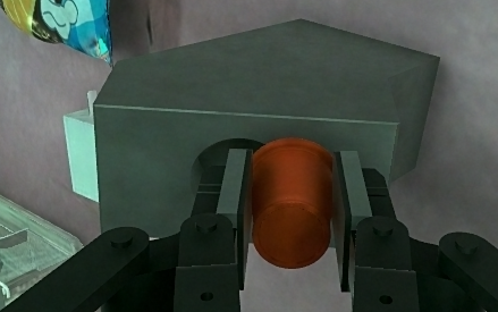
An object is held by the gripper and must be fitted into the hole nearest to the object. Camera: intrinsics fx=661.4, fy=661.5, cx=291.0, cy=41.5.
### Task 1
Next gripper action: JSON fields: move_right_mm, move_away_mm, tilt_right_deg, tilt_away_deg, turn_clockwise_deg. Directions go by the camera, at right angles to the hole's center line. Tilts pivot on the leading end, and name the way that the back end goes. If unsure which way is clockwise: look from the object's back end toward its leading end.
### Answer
{"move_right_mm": -16.4, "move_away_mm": 6.2, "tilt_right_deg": 1, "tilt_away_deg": 6, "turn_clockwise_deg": 0}
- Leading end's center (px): [292, 181]
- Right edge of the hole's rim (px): [291, 184]
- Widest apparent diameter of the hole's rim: 102 px
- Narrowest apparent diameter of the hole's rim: 83 px
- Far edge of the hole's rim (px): [238, 222]
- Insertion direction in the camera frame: [0.00, -0.41, 0.91]
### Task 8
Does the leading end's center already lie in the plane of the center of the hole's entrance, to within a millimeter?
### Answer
No
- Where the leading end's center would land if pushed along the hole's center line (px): [292, 168]
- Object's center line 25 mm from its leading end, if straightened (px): [291, 236]
